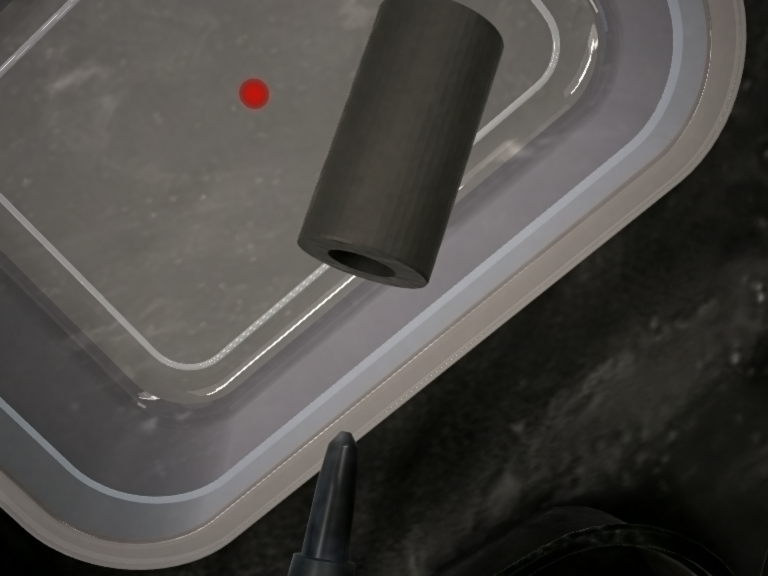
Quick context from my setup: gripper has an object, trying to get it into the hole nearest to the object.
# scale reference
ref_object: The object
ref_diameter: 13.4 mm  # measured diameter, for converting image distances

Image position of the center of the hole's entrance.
(361, 263)
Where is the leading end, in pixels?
(345, 431)
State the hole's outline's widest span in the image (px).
72
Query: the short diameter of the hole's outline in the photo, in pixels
16
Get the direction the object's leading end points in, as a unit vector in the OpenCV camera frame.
[0.16, -0.97, 0.20]
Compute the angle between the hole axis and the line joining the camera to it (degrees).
78
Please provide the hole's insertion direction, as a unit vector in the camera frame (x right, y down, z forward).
[0.31, -0.93, 0.20]
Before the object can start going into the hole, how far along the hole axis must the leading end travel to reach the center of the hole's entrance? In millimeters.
33 mm
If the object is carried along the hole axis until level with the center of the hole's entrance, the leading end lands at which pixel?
(399, 267)
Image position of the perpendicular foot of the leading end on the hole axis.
(308, 421)
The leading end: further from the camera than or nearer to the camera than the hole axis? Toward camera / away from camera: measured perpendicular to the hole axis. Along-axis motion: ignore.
Nearer
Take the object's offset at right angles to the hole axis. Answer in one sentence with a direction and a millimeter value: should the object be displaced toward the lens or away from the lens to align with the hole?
It should be displaced 8 mm away from the lens.
